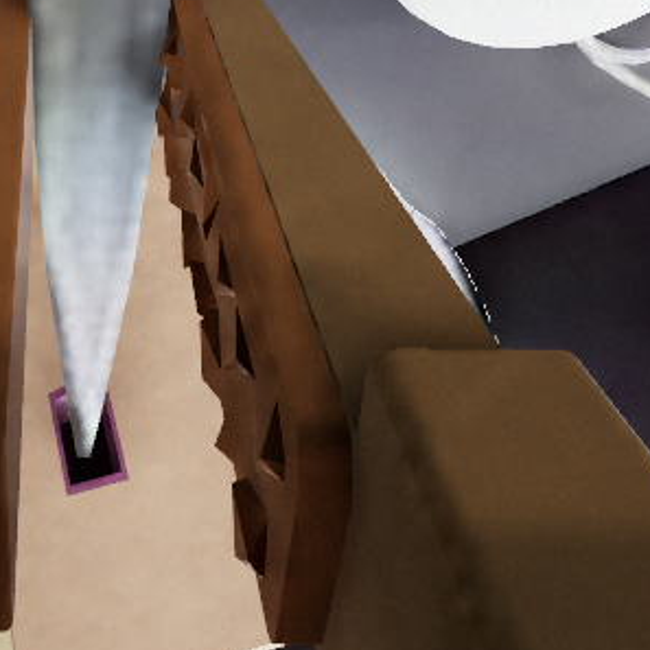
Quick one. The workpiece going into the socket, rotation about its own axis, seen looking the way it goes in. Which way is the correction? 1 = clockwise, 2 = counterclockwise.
2

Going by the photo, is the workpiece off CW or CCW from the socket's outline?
It's off 13° CW.

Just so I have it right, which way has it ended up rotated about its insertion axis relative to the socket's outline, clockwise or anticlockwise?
Clockwise

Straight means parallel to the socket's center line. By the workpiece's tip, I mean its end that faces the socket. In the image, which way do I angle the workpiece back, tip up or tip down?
Tip up
